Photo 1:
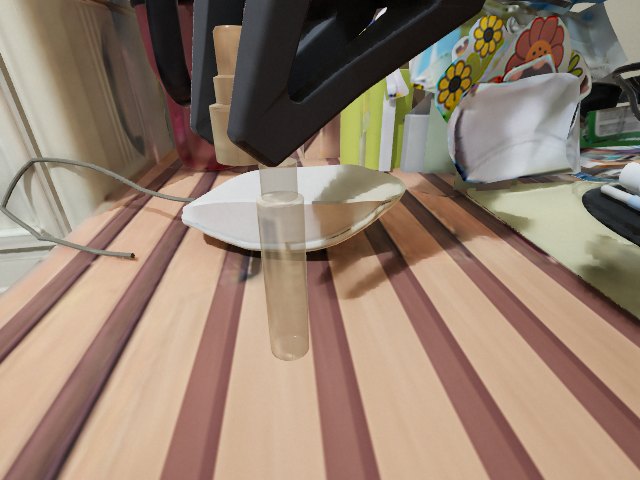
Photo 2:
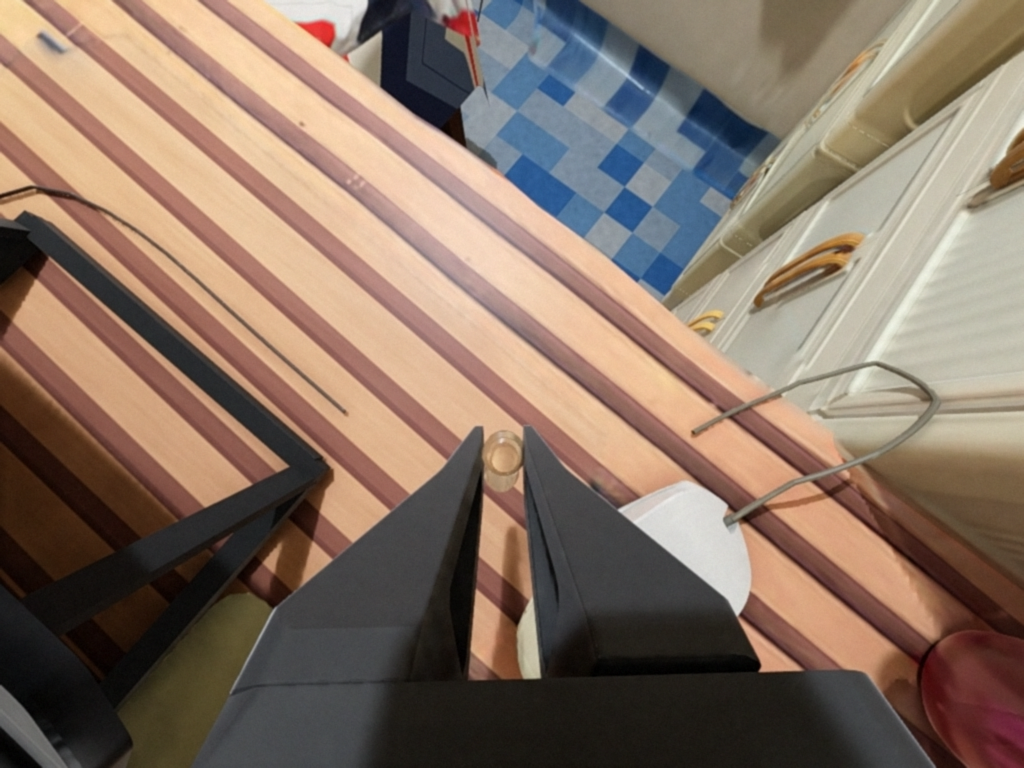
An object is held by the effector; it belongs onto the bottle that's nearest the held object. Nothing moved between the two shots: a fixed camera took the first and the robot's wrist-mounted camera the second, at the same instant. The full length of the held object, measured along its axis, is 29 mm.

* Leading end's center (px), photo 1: x=244, y=159
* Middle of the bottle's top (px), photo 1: x=277, y=161
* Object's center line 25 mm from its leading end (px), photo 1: x=233, y=47
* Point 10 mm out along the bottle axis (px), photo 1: x=275, y=123
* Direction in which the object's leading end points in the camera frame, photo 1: [0.01, 0.90, 0.44]
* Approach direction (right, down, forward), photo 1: [0.01, 0.89, 0.46]
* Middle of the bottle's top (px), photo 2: x=501, y=477
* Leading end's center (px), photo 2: x=503, y=449
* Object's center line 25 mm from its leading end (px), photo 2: x=504, y=457
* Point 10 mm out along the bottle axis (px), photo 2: x=500, y=481
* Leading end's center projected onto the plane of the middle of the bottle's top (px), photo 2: x=504, y=449
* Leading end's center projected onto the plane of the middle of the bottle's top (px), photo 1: x=245, y=168
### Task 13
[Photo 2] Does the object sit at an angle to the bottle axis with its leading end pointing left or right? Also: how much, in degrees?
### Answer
Left, 1°
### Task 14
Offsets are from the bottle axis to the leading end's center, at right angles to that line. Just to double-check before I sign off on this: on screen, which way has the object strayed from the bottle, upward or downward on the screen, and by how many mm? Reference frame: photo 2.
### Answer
Upward, 9.8 mm
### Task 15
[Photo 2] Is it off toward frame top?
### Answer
Yes
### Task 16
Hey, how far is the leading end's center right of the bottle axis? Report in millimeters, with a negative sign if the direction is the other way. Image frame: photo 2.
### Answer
+1.0
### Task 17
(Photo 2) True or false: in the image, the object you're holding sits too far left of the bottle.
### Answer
False
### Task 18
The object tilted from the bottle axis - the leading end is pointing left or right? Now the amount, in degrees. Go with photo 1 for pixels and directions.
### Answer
0°
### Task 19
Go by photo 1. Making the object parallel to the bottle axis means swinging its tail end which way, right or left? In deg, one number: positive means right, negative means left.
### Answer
0
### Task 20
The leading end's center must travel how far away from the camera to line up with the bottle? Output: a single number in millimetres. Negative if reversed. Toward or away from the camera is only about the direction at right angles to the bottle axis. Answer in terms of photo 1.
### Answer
+5.0
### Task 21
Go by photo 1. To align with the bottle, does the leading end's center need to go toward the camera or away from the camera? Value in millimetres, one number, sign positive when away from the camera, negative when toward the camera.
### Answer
+5.0
